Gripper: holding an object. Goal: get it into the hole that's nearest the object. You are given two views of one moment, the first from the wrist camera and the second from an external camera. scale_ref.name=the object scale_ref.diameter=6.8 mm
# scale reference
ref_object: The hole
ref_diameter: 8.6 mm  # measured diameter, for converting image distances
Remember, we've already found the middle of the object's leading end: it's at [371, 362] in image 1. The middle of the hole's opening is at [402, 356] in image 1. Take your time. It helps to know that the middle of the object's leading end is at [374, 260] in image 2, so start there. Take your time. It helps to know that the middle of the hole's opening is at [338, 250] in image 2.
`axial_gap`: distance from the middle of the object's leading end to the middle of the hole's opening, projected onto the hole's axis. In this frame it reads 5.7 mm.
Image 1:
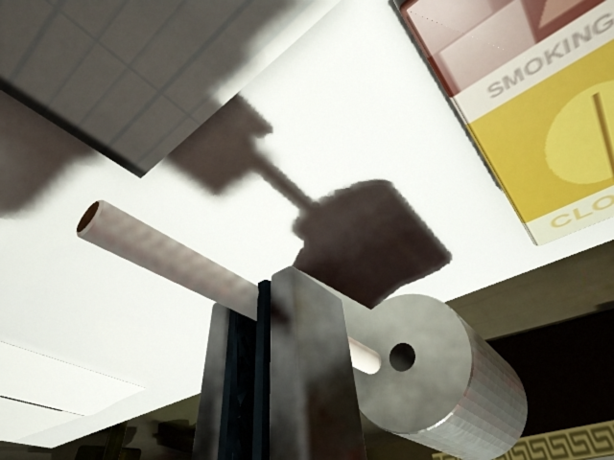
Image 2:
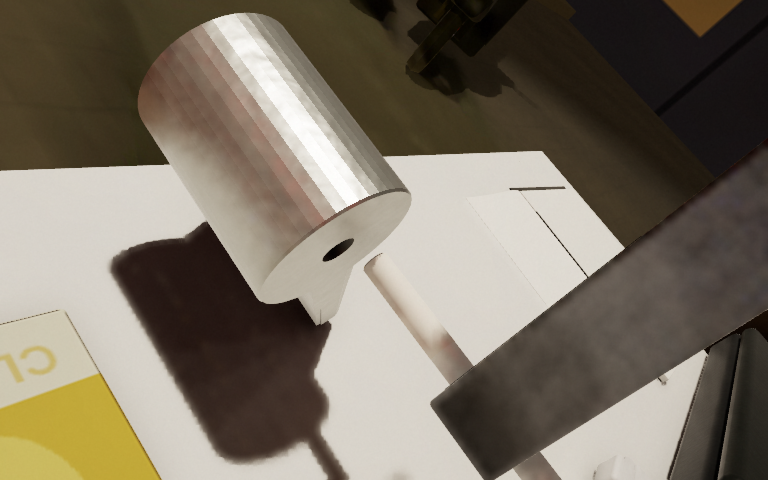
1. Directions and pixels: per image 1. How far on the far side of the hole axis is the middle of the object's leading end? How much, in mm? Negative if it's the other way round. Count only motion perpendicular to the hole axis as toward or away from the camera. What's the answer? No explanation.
+5

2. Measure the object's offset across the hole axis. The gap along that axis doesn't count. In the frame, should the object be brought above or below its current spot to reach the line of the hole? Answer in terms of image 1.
Above

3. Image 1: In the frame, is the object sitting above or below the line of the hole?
Below

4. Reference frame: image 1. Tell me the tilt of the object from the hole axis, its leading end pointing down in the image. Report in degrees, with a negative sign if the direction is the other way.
-1

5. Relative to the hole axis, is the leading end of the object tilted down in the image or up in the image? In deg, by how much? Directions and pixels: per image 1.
Up, 1°

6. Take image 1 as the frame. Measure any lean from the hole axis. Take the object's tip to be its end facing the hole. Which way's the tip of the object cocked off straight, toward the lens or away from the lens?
Away

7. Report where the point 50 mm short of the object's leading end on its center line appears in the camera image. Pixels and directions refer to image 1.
[257, 303]

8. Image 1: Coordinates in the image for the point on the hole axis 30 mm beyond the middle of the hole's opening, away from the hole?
[347, 321]

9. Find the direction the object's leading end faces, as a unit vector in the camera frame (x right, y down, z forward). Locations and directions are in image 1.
[0.61, 0.48, 0.63]

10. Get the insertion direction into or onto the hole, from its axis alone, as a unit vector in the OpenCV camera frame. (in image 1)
[0.62, 0.50, 0.60]

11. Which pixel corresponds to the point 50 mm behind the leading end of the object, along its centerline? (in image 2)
[511, 440]

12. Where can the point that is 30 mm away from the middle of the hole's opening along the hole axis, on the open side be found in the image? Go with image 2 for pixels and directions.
[415, 359]

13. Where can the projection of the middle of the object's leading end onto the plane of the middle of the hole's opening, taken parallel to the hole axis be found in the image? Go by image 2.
[360, 242]

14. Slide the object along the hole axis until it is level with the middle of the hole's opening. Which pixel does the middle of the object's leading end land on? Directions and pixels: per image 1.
[381, 368]
